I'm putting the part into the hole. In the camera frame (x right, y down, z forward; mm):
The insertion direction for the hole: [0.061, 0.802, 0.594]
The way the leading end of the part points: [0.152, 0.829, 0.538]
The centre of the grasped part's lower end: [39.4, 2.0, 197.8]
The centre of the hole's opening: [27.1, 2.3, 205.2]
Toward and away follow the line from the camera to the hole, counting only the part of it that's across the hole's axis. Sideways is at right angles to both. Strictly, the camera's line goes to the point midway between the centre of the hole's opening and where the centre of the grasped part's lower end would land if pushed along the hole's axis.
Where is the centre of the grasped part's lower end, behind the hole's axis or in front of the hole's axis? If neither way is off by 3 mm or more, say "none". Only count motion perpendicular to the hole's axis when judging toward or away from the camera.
In front
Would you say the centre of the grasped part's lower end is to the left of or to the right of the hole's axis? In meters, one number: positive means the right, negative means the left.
0.013
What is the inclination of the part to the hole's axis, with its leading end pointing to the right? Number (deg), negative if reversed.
6
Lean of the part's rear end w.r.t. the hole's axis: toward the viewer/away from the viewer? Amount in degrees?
Away, 3°
